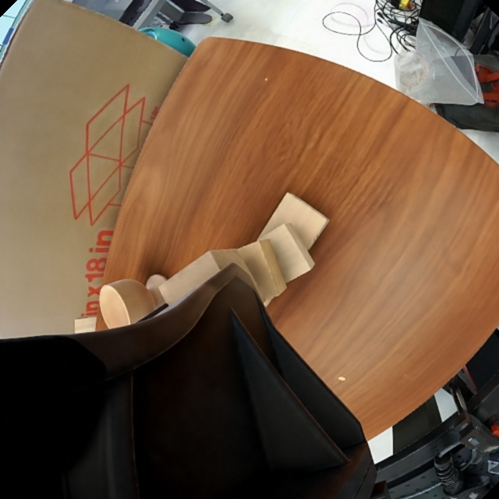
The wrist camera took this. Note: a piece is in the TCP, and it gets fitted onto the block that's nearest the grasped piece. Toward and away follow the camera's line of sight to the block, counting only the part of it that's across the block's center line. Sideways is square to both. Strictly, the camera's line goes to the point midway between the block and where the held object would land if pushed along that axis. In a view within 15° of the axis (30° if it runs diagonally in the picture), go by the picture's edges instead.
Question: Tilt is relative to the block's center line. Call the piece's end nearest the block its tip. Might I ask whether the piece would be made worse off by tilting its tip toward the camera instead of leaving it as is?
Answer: No
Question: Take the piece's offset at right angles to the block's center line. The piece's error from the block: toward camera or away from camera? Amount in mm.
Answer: Away from camera, 7 mm.
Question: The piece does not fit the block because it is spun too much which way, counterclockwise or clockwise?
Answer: counterclockwise
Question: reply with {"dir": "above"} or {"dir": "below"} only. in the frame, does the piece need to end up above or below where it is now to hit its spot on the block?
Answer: {"dir": "above"}
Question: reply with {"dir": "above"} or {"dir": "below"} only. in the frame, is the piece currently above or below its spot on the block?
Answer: {"dir": "below"}
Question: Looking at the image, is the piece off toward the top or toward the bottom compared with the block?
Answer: It's off toward the bottom of the image.
